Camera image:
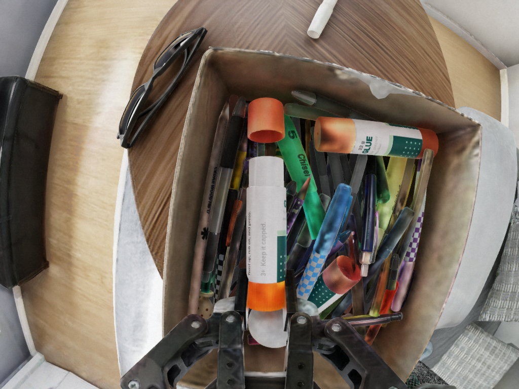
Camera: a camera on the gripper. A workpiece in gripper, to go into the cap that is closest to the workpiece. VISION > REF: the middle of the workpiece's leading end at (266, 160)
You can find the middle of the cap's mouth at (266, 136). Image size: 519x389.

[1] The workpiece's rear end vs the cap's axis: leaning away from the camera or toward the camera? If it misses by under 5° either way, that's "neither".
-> neither

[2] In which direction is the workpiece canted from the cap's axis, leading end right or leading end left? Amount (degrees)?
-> 0°

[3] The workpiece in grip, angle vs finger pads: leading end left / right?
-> Left

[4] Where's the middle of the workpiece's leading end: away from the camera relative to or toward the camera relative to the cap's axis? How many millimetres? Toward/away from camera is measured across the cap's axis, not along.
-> Toward, 0.2 mm

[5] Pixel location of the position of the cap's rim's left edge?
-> (249, 136)

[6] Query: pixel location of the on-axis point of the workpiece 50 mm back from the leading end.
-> (266, 234)

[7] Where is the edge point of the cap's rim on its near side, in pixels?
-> (266, 129)

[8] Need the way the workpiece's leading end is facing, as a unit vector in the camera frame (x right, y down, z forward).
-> [0.00, -0.99, 0.13]

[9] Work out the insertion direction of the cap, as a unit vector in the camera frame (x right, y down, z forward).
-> [-0.01, -0.99, 0.14]

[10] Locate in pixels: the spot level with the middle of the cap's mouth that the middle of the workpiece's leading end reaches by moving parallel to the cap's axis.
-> (265, 136)
